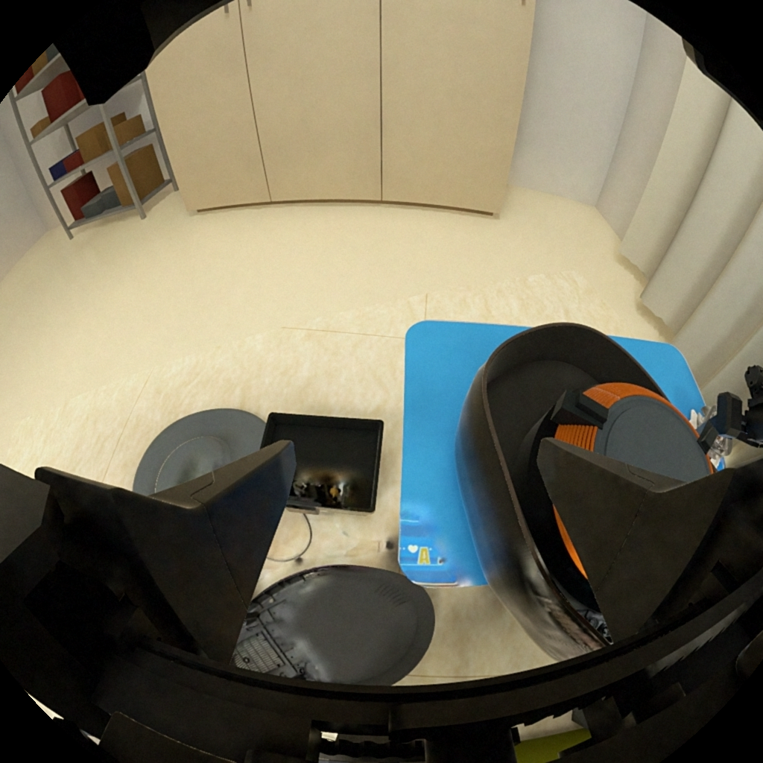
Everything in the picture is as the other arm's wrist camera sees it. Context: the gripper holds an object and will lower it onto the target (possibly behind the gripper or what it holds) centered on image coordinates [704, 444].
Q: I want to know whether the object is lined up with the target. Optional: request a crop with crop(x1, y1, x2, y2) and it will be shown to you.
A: crop(640, 380, 760, 500)
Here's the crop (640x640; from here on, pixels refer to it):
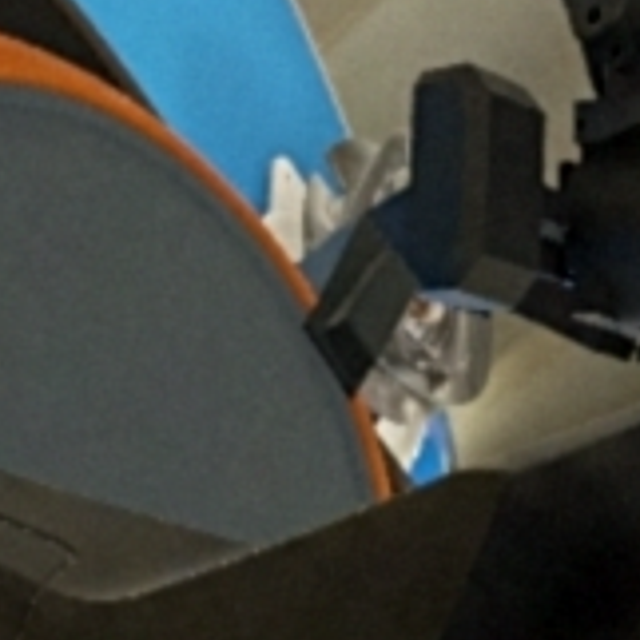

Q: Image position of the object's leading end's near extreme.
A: x=319, y=325

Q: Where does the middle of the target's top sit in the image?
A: x=341, y=342

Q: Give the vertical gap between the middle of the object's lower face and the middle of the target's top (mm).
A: 27.8

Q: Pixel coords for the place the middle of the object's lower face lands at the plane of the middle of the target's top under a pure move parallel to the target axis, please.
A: x=333, y=318

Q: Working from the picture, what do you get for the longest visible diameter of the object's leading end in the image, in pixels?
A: 292

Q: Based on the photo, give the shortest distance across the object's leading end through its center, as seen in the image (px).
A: 143

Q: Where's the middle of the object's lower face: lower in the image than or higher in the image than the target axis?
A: Higher

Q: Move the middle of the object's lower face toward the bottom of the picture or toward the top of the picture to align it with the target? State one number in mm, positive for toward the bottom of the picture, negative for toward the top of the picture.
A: 9.0

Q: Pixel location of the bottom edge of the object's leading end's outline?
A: x=432, y=416

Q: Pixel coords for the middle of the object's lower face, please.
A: x=385, y=280

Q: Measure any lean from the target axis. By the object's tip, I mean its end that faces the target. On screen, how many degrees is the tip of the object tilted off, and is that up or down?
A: 7°, up

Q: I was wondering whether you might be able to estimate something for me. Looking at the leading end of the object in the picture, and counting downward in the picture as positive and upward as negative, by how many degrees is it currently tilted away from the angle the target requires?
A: -7°

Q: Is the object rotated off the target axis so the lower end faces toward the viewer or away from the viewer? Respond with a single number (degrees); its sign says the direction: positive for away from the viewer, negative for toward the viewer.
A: 3

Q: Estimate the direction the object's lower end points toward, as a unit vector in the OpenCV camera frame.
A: [0.03, 0.45, 0.89]
